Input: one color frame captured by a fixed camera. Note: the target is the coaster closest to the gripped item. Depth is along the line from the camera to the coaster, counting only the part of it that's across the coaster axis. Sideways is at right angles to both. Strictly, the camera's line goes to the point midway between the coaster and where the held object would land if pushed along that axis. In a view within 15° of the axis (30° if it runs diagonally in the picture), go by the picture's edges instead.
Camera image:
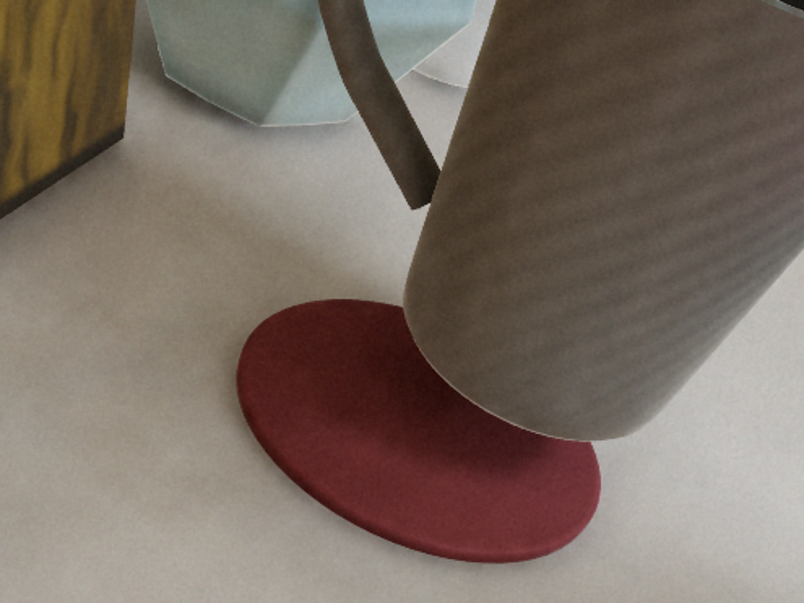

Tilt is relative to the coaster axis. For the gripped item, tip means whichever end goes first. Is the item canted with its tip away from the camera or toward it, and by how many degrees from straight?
Tip away from the camera, 3°

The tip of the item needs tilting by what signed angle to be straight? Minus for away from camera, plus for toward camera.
+3°

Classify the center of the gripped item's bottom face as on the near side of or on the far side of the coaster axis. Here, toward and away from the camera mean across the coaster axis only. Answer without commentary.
Far side

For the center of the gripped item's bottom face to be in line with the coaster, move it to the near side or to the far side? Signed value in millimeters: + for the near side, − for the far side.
12.7

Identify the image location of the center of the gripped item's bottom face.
(530, 348)

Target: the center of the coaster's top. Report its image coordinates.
(424, 416)

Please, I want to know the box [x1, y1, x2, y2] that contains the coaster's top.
[240, 297, 603, 553]

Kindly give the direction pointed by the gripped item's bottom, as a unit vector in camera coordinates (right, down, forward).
[-0.30, 0.64, 0.71]

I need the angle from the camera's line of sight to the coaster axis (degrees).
57°

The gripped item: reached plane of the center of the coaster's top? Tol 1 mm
No

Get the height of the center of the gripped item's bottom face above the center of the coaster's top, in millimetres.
20.7 mm

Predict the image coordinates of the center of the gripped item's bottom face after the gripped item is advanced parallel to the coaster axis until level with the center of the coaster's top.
(494, 418)

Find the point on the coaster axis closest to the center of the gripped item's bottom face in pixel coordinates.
(459, 344)
